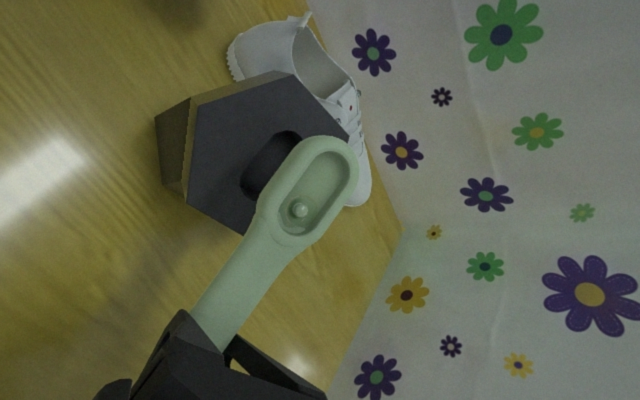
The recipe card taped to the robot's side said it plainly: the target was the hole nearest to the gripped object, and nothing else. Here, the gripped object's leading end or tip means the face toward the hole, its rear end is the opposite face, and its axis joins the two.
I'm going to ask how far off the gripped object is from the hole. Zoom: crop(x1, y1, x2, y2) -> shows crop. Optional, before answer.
crop(190, 120, 350, 280)
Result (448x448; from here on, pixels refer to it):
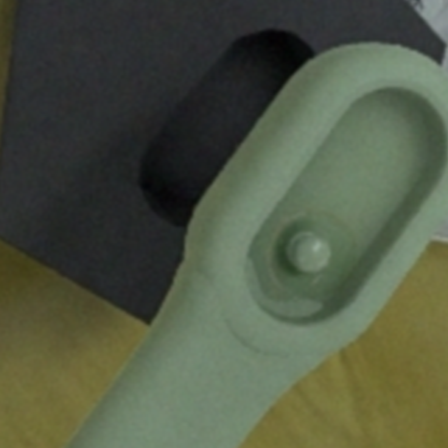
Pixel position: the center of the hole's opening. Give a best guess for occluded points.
[235, 132]
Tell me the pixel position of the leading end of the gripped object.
[289, 176]
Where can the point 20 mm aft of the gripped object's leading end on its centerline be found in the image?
[315, 190]
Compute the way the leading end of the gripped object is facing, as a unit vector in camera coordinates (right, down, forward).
[-0.35, -0.20, 0.92]
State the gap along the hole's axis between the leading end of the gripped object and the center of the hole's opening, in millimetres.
27.7
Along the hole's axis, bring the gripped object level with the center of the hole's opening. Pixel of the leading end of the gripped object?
[250, 138]
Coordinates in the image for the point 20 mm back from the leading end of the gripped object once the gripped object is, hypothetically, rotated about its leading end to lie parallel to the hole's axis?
[323, 210]
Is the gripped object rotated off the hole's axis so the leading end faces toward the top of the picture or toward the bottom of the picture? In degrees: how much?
13° down
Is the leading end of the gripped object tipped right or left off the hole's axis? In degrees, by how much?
4° right
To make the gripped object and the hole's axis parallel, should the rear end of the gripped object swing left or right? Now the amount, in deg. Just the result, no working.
4° right
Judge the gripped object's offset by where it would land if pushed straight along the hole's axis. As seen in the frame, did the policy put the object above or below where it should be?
Below
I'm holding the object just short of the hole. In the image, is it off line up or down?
down
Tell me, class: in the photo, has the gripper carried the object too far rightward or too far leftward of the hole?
It has carried it too far rightward.
